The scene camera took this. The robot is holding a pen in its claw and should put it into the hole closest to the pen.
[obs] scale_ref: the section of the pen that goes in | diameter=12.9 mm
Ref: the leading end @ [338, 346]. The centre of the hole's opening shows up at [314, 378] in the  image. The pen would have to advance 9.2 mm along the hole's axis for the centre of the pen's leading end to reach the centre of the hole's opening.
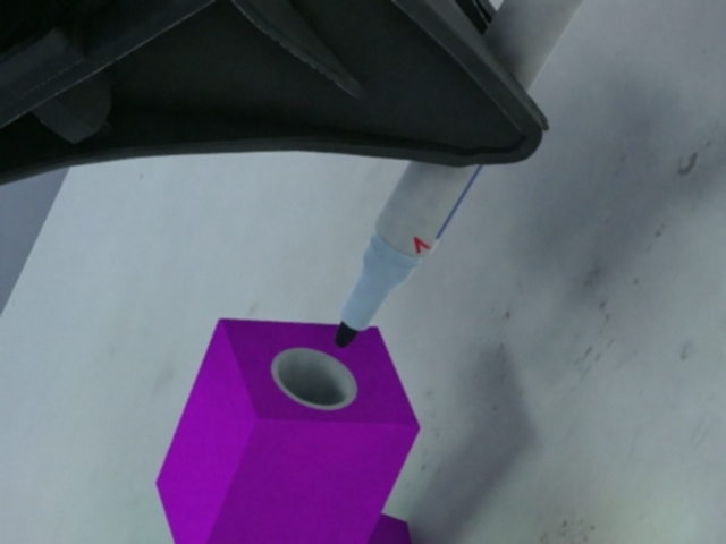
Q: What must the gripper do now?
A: Tilt the pen's back end 6° left and 2° toward the camera, pivoting on its leading end. Move the pen 0.2 cm left and 0.1 cm toward the camera. Then slide it straight in.
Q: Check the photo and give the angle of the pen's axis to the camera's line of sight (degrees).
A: 55°
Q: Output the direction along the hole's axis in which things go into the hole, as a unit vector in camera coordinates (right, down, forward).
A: [-0.32, 0.75, 0.58]
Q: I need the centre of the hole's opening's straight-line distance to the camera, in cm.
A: 53.1 cm
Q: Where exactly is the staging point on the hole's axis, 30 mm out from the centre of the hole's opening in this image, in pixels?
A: [359, 270]
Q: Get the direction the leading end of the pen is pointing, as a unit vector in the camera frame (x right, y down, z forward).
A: [-0.42, 0.72, 0.55]
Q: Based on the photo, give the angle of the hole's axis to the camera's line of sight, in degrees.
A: 52°
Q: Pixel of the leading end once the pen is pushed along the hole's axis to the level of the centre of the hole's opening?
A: [324, 378]
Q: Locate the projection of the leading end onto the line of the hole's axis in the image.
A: [328, 345]
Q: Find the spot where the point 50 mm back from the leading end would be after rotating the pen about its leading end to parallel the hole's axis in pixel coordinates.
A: [418, 158]
